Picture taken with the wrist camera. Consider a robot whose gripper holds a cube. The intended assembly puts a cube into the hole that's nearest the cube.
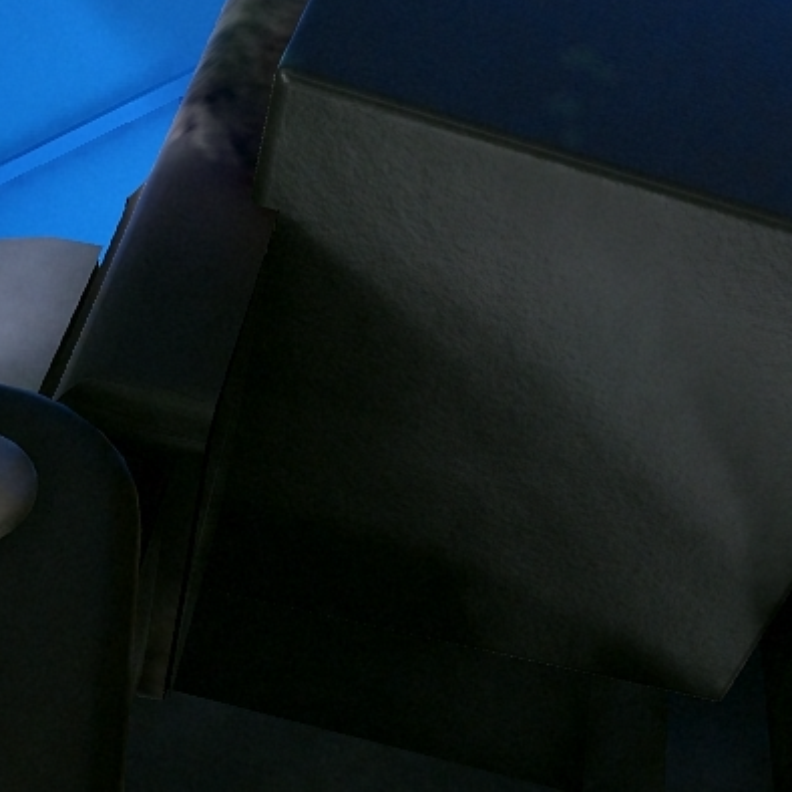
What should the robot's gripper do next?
Roll the cube 3.3° clockwise, as seen from its tail end. Then slide it straight in.

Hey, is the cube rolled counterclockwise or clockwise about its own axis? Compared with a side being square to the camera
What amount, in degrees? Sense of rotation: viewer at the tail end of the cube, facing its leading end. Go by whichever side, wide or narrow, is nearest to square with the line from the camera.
counterclockwise, 9.5°

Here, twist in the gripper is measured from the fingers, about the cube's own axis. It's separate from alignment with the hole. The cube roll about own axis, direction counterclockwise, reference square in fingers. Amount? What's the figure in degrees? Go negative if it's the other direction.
-1.2
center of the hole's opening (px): (442, 544)
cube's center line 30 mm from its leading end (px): (615, 104)
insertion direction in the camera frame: [-0.33, 0.75, 0.58]
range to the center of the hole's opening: 10.1 cm
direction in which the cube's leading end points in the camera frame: [-0.32, 0.75, 0.58]
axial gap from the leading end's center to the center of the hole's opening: 10 mm
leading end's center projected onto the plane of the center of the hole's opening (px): (447, 546)
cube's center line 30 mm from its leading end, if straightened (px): (618, 104)
